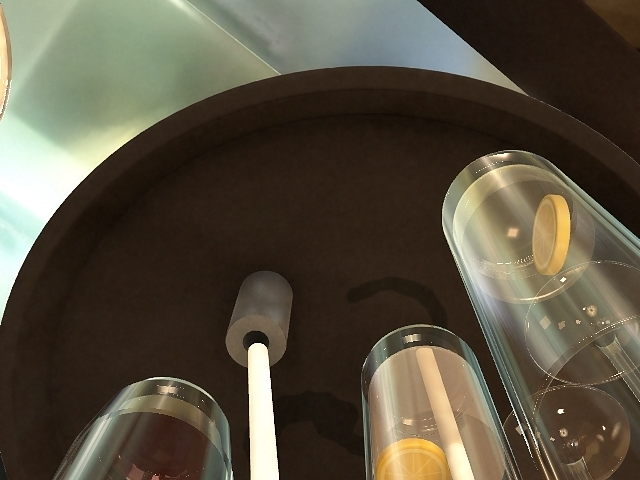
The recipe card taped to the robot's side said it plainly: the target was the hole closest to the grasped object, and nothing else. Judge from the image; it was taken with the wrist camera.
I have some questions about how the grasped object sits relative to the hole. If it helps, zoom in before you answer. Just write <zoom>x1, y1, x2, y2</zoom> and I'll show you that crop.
<zoom>220, 290, 320, 390</zoom>
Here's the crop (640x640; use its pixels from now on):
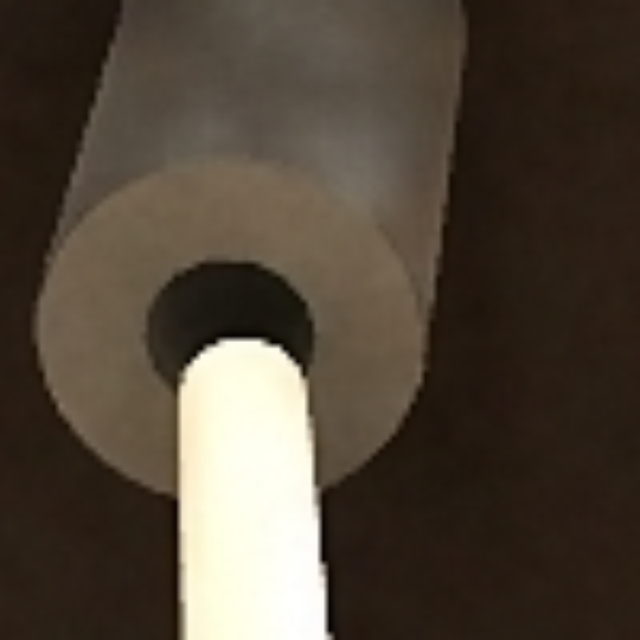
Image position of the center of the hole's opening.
[230, 336]
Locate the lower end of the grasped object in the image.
[242, 396]
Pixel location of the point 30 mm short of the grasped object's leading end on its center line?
[254, 609]
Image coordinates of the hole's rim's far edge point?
[214, 412]
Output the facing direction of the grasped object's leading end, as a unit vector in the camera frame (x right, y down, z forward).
[-0.10, -0.26, 0.96]
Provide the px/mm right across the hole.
15.5
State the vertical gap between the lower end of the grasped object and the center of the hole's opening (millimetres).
8.2 mm
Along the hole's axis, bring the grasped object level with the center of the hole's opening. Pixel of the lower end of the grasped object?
[254, 336]
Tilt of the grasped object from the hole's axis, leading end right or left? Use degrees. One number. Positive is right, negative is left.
-6
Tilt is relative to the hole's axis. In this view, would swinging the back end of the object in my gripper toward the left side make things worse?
No
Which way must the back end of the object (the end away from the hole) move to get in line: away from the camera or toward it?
Away from the camera
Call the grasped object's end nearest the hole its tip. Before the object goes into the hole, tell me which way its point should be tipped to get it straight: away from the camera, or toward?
Toward
